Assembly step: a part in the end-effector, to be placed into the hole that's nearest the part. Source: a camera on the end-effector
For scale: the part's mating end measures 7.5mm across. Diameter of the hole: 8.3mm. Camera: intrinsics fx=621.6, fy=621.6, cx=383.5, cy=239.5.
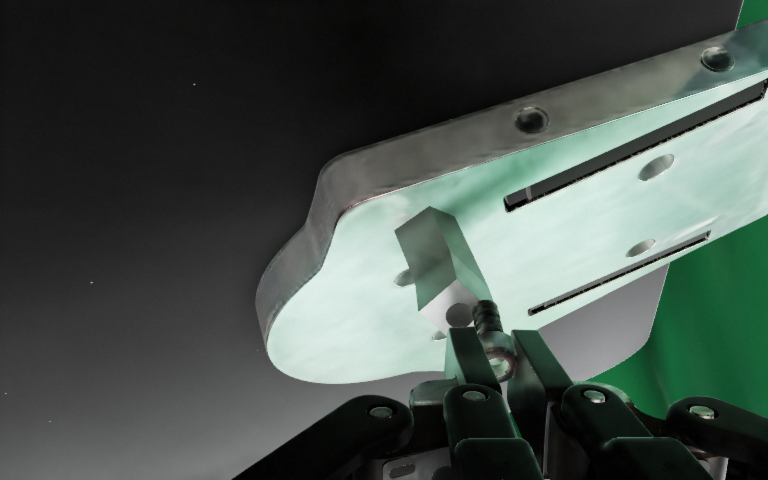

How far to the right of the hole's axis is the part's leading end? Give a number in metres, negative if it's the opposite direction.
0.0074

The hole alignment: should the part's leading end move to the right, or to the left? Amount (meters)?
Left, 0.0074 m

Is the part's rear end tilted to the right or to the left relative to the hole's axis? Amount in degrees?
Left, 3 degrees

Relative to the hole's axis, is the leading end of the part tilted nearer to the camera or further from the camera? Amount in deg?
Nearer, 8 degrees

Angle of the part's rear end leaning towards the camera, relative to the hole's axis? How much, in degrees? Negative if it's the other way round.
-8

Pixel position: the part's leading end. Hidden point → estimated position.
x=485, y=310

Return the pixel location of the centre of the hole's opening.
x=459, y=315

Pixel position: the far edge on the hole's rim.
x=463, y=327

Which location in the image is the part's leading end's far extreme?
x=487, y=320

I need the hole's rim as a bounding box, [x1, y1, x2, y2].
[445, 303, 474, 328]

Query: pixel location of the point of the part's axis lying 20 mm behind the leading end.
x=494, y=357

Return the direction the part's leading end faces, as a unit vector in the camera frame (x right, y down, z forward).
[0.02, -0.51, 0.86]

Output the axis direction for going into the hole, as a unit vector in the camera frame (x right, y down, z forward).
[0.00, -0.38, 0.92]

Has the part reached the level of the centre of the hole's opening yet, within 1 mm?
Yes

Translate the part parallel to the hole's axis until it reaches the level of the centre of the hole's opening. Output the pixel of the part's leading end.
x=484, y=309
